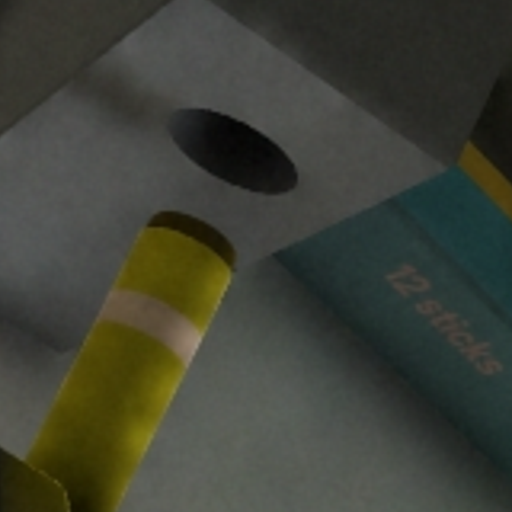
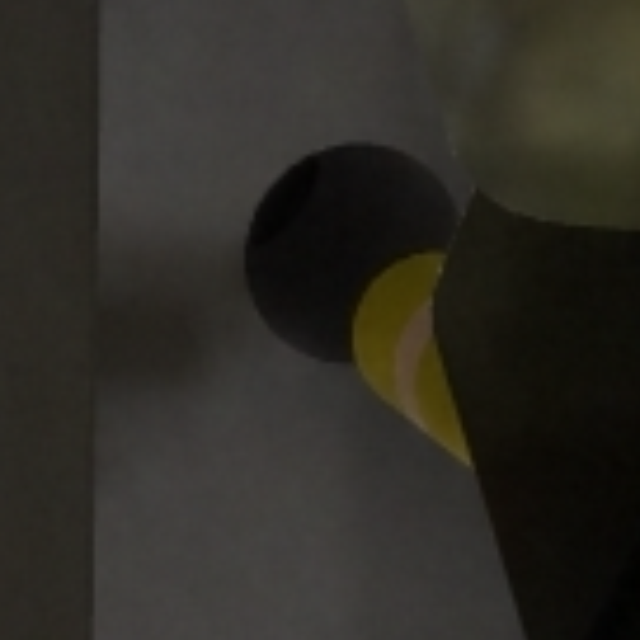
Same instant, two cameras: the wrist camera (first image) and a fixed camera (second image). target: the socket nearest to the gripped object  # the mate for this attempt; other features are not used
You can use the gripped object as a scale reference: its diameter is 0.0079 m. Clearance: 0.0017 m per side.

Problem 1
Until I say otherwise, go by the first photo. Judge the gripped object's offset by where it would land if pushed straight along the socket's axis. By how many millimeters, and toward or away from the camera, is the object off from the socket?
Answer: 1.8 mm away from the camera.
